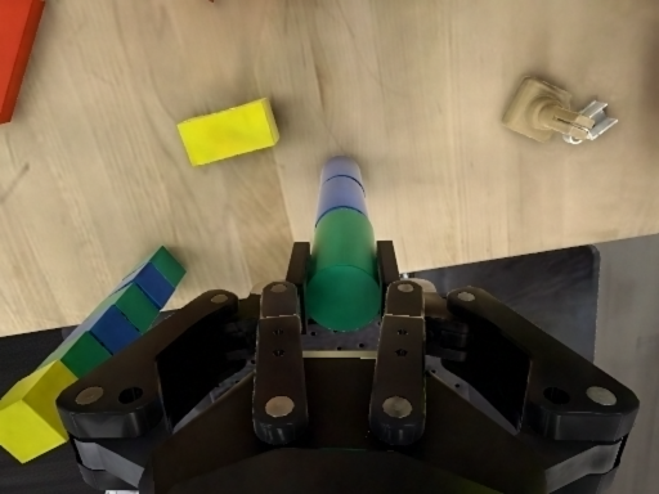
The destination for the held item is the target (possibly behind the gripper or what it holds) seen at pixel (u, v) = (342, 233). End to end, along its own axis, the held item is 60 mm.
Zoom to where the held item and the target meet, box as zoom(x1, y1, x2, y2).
zoom(280, 180, 470, 370)
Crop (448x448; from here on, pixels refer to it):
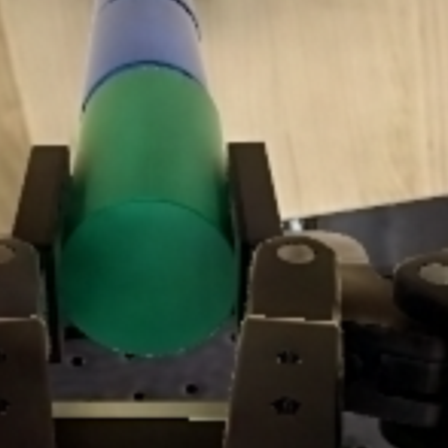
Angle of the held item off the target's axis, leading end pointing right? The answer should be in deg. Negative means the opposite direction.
2
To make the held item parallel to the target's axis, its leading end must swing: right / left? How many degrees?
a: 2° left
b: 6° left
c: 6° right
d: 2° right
a
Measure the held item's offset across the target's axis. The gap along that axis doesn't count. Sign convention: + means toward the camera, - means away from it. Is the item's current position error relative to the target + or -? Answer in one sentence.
The error is +.
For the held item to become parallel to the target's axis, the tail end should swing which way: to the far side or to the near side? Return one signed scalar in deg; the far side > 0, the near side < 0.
-2
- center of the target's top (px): (147, 124)
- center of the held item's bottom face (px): (150, 131)
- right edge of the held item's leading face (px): (221, 128)
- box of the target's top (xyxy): [80, 61, 214, 184]
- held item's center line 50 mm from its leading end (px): (148, 250)
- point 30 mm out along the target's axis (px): (150, 181)
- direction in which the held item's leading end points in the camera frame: [0.04, -0.42, 0.91]
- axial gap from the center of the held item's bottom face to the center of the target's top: 10.2 mm
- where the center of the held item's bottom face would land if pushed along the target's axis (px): (149, 114)
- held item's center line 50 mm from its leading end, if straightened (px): (157, 242)
